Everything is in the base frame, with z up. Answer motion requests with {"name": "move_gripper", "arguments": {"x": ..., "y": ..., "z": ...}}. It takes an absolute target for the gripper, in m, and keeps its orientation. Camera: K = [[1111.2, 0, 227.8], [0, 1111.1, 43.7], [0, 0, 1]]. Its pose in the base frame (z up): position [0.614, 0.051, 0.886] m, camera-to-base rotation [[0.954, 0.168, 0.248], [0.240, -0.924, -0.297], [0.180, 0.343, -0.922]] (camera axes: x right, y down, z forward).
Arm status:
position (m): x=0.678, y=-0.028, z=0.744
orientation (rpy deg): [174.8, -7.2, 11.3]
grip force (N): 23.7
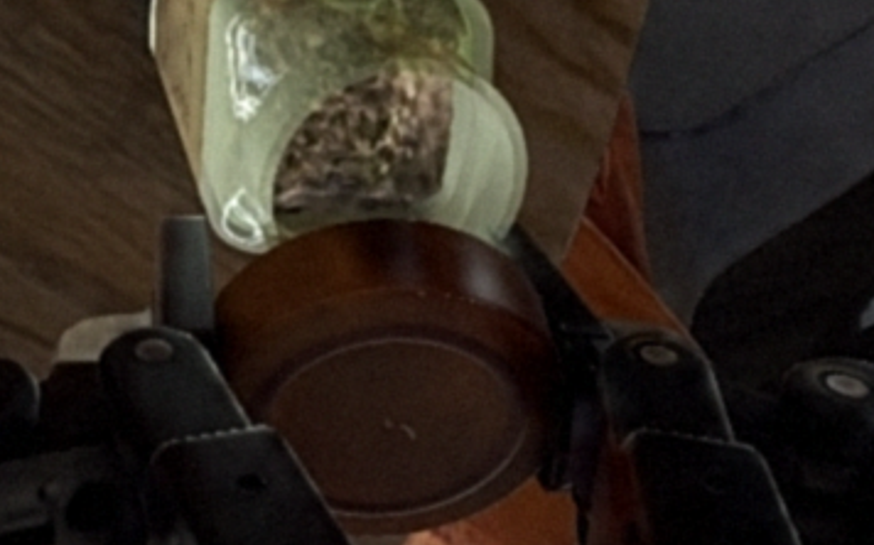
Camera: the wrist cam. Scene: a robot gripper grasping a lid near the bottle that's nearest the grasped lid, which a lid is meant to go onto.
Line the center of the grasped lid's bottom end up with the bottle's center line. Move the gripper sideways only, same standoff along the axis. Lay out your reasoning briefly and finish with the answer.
Now at x=0.678, y=-0.028, z=0.744
Move by x=0.003, y=0.017, z=0.000
x: 0.678 + 0.003 = 0.681
y: -0.028 + 0.017 = -0.011
z: 0.744 + 0.000 = 0.744
=> {"name": "move_gripper", "arguments": {"x": 0.681, "y": -0.011, "z": 0.744}}
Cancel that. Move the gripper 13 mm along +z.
{"name": "move_gripper", "arguments": {"x": 0.678, "y": -0.028, "z": 0.757}}
